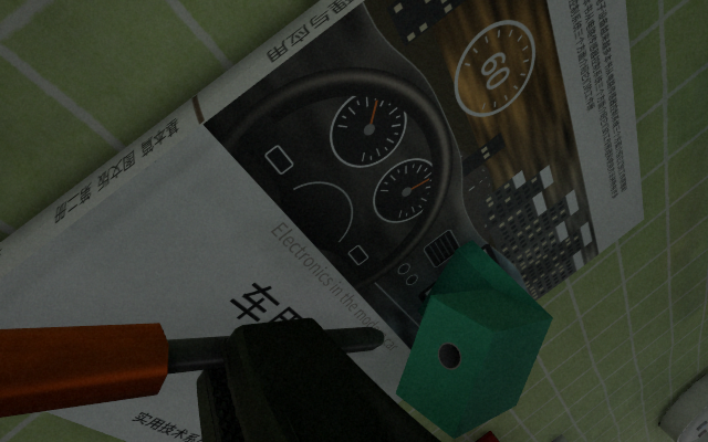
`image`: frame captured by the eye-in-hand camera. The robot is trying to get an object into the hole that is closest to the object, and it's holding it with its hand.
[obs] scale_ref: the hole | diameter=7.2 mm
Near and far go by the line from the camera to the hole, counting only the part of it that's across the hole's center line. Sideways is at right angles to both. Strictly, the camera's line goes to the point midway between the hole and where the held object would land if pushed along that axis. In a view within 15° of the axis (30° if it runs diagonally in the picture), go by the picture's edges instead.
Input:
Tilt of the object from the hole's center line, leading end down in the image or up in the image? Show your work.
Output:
Leading end at [378, 337]
50 mm back along its center line: [204, 353]
If it were straight, that would be at [210, 370]
The difference has a component of 18.6 px up in the image
At about 5.42 px/mm, that's 18.6 / 5.42 = 3.4 mm
Its back end leans asin(3.4 / 50) = 4° that way, so its leading end points down in the image
Answer: down
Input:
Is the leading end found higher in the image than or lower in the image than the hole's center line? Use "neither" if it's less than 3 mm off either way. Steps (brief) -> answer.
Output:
Leading end at [378, 337], hole at [449, 356]
Gap along the axis ≈ 29.0 mm
Pushed straight in, it lands at [437, 326]
Its miss has a component of 31.7 px up in the image
Scale that way ≈ 3.42 px/mm
Offset = 31.7 / 3.42 = 9.3 mm
Answer: higher
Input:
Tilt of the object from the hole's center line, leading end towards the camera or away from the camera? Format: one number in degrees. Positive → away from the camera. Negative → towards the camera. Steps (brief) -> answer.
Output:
If it were straight, the object would be seen about 40° from end-on
It's seen about 42° from end-on
Its back end leans 42 - 40 = 2° away from the camera, so its leading end points towards the camera
Answer: -2
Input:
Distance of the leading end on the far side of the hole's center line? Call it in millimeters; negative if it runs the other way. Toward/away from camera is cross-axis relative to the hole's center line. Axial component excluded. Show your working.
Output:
Leading end at [378, 337], hole at [449, 356]
Gap along the axis ≈ 29.0 mm
Pushed straight in, it lands at [437, 326]
Its miss has a component of 3.4 px away from the camera
Scale that way ≈ 2.79 px/mm
Offset = 3.4 / 2.79 = 1.2 mm
Answer: 1.2
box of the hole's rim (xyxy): [439, 343, 460, 368]
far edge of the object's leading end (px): [372, 339]
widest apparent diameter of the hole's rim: 25 px
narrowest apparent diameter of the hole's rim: 20 px
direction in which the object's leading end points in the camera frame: [0.70, 0.11, 0.71]
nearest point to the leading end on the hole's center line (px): [390, 373]
